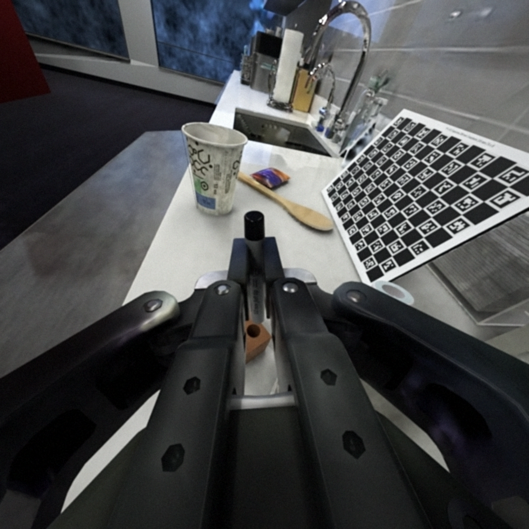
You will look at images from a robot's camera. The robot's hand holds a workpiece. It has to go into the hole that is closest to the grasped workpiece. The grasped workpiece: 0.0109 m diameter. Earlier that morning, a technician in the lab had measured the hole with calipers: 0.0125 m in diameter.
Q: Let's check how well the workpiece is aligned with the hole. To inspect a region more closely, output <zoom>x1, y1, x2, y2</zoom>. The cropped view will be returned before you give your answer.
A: <zoom>220, 250, 320, 350</zoom>
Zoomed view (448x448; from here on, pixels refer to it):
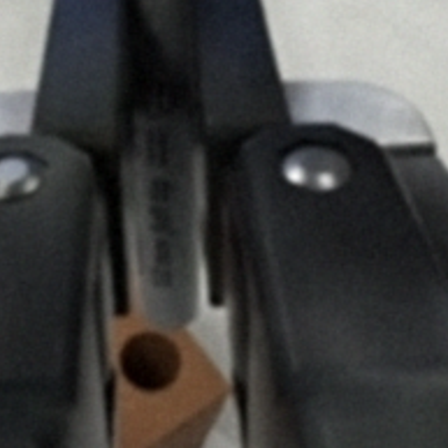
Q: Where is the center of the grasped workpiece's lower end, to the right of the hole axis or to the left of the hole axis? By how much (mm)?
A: 0 mm
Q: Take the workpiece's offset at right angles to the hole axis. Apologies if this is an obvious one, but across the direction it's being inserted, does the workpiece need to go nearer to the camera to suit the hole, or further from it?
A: further
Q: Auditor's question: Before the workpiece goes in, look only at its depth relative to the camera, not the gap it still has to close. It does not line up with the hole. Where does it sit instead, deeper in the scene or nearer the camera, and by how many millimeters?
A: Nearer the camera, 4 mm
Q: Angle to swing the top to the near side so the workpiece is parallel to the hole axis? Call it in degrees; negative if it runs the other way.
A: -3
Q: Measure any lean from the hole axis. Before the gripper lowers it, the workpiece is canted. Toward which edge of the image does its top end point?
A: Left
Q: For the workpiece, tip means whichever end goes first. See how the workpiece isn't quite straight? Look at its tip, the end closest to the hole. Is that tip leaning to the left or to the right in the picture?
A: Right
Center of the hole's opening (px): (150, 360)
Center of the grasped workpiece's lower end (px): (169, 300)
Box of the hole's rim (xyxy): [119, 331, 181, 391]
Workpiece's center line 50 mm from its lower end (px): (162, 108)
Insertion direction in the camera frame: [-0.20, 0.68, 0.71]
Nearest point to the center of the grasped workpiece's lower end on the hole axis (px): (179, 280)
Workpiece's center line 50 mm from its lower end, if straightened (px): (236, 111)
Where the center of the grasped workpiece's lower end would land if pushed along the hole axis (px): (141, 379)
